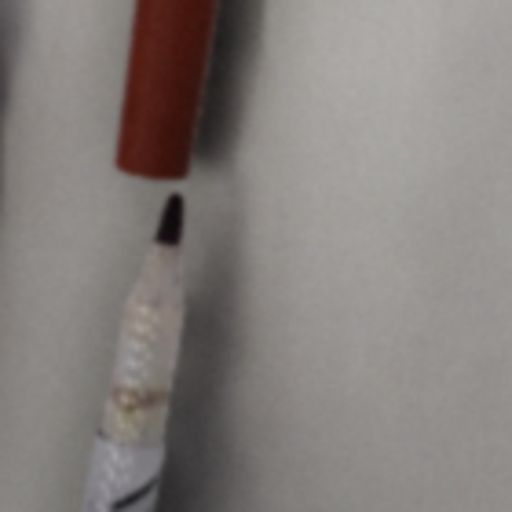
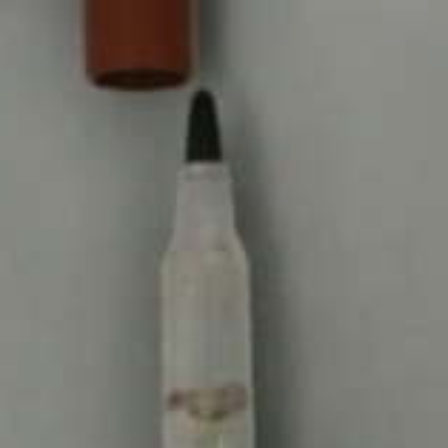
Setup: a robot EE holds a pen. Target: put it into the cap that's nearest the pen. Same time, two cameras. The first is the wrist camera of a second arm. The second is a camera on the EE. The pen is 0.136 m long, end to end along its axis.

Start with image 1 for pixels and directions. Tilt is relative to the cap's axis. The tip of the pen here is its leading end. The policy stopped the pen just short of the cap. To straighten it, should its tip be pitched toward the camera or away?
Its tip should be pitched toward the camera.
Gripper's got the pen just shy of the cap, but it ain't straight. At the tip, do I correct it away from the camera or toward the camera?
Toward
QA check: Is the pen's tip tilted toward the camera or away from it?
The tip is tilted 4° away from the camera.
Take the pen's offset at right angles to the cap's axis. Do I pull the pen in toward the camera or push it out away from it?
Push it out away from the camera, 5.2 mm.
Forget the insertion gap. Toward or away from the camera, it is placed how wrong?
Too much toward the camera
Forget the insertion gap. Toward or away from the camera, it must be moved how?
Away from the camera
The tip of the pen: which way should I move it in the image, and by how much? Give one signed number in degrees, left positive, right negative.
2°
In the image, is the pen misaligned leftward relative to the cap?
No
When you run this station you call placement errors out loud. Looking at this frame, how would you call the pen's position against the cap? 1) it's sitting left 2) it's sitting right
2
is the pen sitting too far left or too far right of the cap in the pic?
too far right
